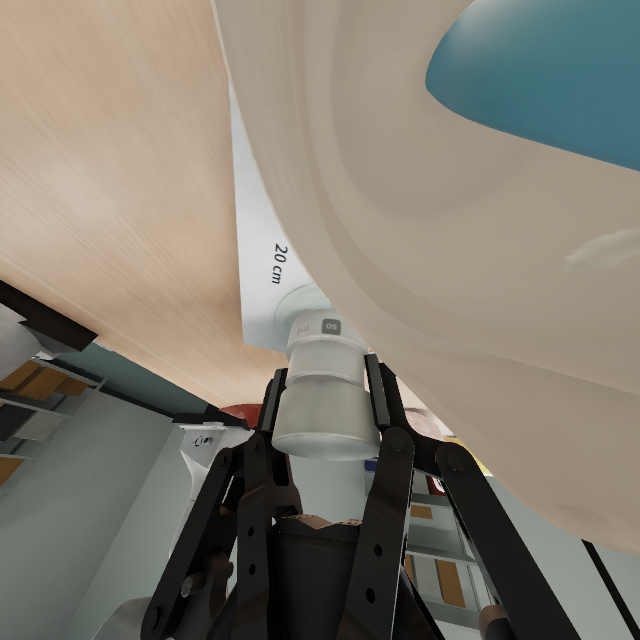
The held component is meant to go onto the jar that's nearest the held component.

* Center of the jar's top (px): [324, 390]
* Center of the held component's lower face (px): [327, 402]
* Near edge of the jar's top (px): [325, 372]
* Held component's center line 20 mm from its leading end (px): [325, 443]
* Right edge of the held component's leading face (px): [374, 405]
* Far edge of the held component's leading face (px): [326, 418]
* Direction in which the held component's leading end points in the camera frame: [0.06, -0.71, 0.71]
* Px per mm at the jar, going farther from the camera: 0.7
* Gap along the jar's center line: 4.1 mm
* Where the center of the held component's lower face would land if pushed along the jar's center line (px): [327, 395]
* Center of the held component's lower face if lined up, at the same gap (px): [323, 397]
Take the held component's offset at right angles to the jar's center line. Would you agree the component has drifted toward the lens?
No
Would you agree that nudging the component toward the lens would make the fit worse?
No
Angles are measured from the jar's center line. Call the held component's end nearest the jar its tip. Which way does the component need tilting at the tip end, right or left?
Right
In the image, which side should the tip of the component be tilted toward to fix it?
Right
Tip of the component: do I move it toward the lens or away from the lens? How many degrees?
Toward the lens, 4°
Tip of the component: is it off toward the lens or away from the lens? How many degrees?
Away from the lens, 4°
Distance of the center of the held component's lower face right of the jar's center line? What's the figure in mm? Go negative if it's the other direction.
2.1
